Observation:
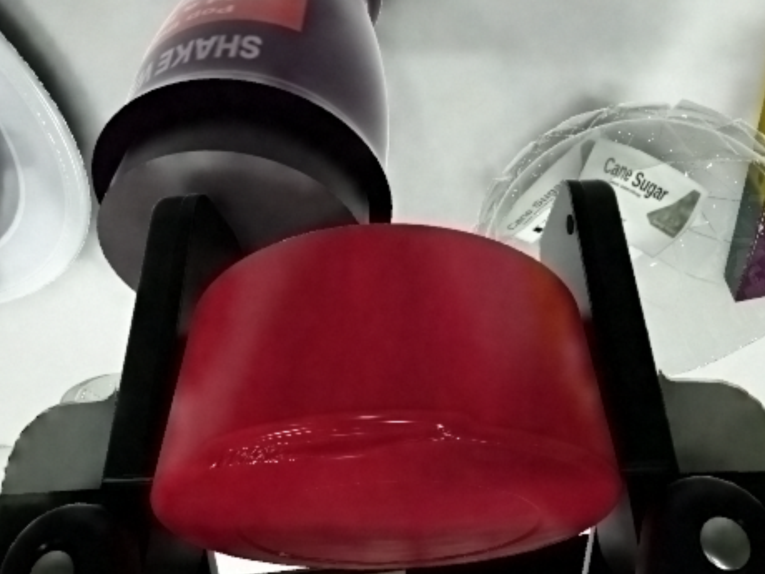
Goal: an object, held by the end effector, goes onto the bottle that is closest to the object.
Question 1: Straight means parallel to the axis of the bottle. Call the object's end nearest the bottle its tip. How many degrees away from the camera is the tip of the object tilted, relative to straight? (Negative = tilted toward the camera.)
-3°
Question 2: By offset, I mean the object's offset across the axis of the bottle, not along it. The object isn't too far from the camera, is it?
No, it isn't.
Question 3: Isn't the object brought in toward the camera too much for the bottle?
Yes
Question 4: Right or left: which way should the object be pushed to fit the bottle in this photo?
It should be pushed to the left.
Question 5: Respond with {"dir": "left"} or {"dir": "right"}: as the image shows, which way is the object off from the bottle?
{"dir": "right"}
